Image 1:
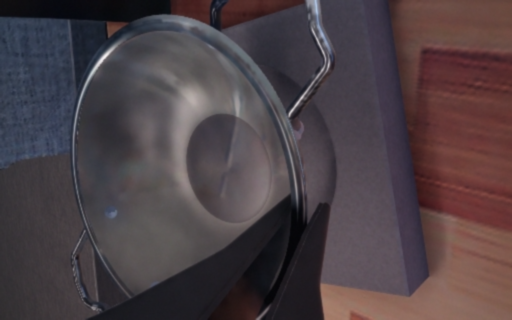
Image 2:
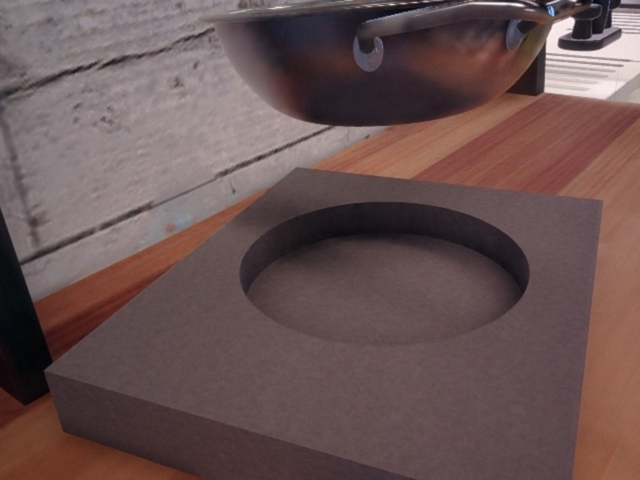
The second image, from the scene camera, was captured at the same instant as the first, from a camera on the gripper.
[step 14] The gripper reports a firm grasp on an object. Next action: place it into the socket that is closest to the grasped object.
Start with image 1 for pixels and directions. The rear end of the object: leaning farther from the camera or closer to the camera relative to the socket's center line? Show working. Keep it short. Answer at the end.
If it were straight, the object would be seen about 47° from end-on
It's seen about 42° from end-on
Its rear end leans 47 - 42 = 5° closer to the camera, so its leading end points farther from the camera
So: Closer

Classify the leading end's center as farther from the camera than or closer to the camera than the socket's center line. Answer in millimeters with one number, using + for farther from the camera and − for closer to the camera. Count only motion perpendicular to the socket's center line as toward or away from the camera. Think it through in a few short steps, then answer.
Image 1: leading end at (227, 167), socket at (256, 157)
Image 2: leading end at (387, 111), socket at (381, 259)
Let g be the gap along the axis, d the offset away from image 1's camera, and s the offset downward in image 1
s ≈ -0.3 mm
In image 1 it looks 10.6 mm out along the axis: 0.69 g + 0.72 d = 10.6
In image 2 it looks 41.6 mm out along the axis: 0.87 g - 0.48 d - 0.06 s = 41.6
Solving: g = 36.6 mm, d = -20.3 mm
So: -20.3
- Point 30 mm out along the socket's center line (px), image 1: (205, 176)
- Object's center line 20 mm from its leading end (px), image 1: (186, 179)
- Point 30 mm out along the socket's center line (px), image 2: (380, 157)
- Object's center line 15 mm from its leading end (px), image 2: (384, 55)
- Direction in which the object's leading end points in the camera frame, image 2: [0.09, 0.93, 0.36]
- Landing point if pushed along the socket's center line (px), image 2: (387, 227)
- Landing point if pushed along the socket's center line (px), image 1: (290, 144)
